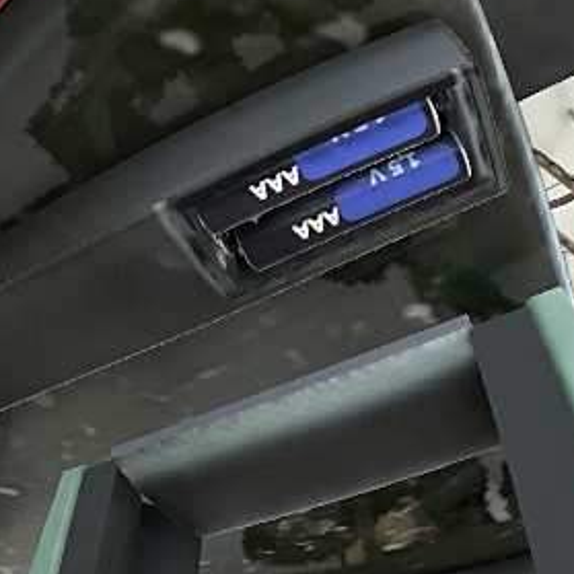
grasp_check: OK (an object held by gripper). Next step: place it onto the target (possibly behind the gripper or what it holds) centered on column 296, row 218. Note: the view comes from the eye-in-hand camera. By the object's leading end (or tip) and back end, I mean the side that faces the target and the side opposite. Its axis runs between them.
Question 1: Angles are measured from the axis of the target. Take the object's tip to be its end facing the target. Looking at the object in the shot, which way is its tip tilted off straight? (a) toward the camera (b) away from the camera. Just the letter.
b

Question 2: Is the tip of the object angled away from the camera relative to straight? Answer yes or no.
yes

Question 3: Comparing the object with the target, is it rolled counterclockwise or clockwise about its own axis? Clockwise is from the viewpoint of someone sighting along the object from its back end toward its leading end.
counterclockwise

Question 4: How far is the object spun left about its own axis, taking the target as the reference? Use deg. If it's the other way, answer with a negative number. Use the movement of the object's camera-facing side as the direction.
4

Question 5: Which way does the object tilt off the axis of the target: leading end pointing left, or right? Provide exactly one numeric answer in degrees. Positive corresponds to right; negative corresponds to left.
9

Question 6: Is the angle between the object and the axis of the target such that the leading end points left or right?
right

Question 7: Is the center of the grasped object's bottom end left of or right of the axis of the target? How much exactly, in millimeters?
left, 6 mm

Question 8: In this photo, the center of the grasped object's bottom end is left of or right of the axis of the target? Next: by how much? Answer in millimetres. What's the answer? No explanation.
left, 6 mm

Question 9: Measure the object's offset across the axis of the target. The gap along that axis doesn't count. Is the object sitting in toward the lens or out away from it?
out

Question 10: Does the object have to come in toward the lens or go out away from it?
in
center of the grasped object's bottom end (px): (312, 443)
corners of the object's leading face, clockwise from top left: (112, 447), (467, 313), (515, 431), (206, 528)
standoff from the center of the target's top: 36 mm
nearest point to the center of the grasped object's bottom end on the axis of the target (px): (345, 379)
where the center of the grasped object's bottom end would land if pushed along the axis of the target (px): (274, 280)
